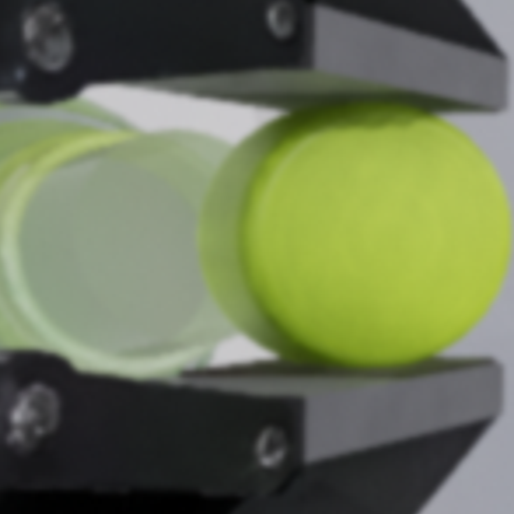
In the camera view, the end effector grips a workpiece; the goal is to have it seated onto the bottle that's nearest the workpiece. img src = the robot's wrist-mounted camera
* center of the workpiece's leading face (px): [343, 235]
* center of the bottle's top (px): [192, 237]
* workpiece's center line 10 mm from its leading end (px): [381, 235]
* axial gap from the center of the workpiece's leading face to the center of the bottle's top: 19.0 mm
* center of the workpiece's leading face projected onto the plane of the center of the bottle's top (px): [240, 261]
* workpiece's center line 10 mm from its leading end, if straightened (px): [402, 220]
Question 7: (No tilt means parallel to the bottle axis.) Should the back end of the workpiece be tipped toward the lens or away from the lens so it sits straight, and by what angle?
Away from the lens, 16.2°
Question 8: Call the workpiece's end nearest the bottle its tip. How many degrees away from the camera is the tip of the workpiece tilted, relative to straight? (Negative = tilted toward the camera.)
16.2°
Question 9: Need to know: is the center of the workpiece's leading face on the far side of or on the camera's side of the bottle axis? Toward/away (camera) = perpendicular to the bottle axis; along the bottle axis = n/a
far side
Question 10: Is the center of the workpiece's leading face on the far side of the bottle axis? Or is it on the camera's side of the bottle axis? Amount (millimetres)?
4.7 mm to the far side
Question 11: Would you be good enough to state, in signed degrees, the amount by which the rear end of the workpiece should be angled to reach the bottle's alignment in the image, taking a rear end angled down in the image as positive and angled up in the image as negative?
-5.3°
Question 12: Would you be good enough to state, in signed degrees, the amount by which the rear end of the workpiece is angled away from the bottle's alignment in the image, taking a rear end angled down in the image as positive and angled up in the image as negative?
+5.3°
